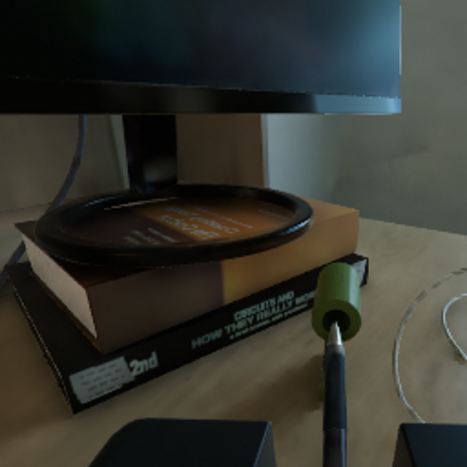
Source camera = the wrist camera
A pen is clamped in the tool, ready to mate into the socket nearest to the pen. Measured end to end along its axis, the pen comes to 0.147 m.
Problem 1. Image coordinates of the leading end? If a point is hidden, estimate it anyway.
(334, 323)
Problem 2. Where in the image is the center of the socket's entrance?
(336, 321)
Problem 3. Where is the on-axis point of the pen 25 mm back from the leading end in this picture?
(334, 364)
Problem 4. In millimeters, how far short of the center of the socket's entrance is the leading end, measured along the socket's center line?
2 mm
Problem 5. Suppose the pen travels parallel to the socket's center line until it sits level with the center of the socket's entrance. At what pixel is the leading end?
(334, 322)
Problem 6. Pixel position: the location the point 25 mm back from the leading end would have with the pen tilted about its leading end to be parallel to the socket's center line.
(333, 351)
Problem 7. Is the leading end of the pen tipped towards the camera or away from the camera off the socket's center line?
towards
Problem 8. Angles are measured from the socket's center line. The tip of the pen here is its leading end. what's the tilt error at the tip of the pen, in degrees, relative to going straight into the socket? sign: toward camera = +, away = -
+20°
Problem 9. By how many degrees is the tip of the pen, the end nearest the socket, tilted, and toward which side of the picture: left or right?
2° to the left
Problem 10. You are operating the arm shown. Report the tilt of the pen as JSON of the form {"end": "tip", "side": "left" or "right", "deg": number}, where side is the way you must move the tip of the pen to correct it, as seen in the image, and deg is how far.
{"end": "tip", "side": "right", "deg": 2}
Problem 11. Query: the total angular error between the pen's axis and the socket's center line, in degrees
20
